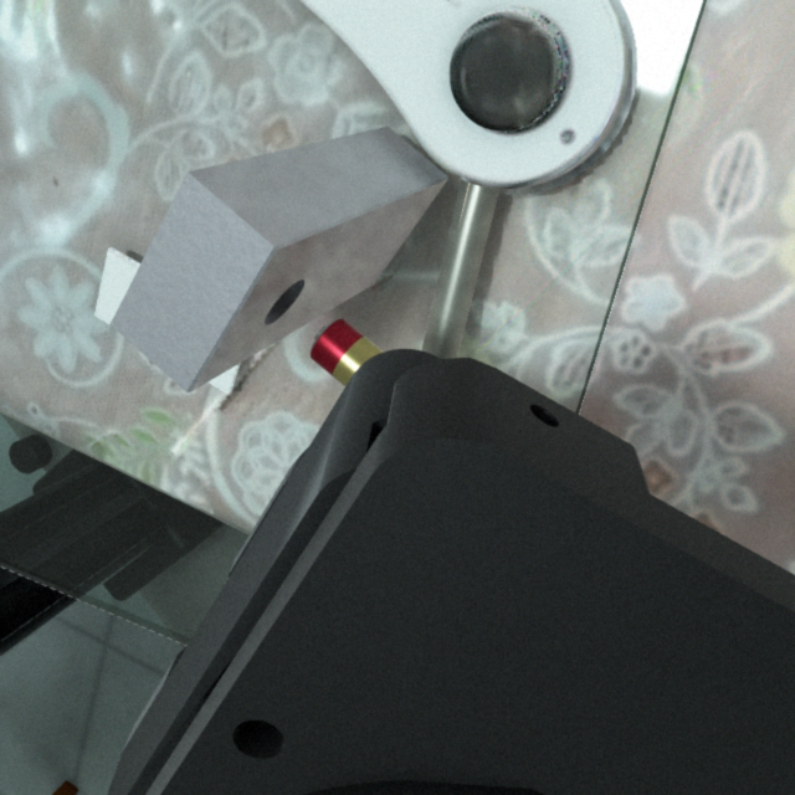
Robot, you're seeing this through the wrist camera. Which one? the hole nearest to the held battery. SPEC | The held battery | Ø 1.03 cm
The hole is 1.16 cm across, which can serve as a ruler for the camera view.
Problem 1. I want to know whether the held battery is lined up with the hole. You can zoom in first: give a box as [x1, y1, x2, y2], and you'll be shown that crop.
[240, 230, 390, 380]
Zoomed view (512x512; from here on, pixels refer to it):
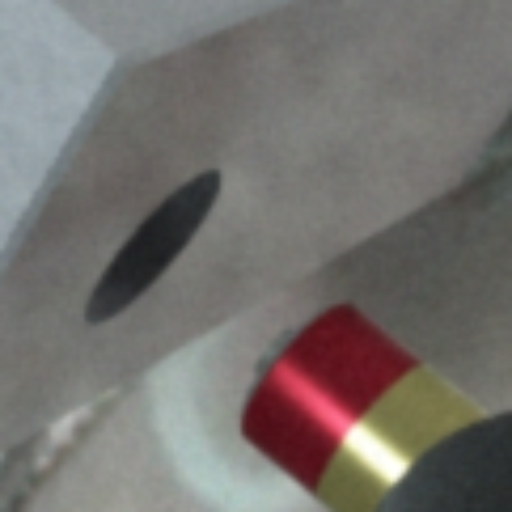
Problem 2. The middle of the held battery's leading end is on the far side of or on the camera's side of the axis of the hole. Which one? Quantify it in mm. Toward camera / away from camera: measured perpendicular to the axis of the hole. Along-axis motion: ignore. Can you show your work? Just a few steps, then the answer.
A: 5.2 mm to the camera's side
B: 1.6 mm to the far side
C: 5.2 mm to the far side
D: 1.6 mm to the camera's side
Leading end at (274, 350), hole at (153, 247)
Gap along the axis ≈ 8.2 mm
Pushed straight in, it lands at (170, 260)
Its miss has a component of 21.1 px away from the camera
Scale that way ≈ 4.05 px/mm
Offset = 21.1 / 4.05 = 5.2 mm
=> C
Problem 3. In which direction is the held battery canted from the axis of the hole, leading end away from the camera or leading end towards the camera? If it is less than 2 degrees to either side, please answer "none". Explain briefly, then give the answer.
If it were straight, the held battery would be seen about 79° from end-on
It's seen about 76° from end-on
Its rear end leans 79 - 76 = 3° towards the camera, so its leading end points away from the camera
=> Away
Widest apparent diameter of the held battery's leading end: 159 px
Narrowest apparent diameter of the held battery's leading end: 40 px
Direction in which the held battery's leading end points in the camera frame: [-0.76, -0.63, 0.14]
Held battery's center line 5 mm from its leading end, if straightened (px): (337, 405)
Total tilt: 4 degrees
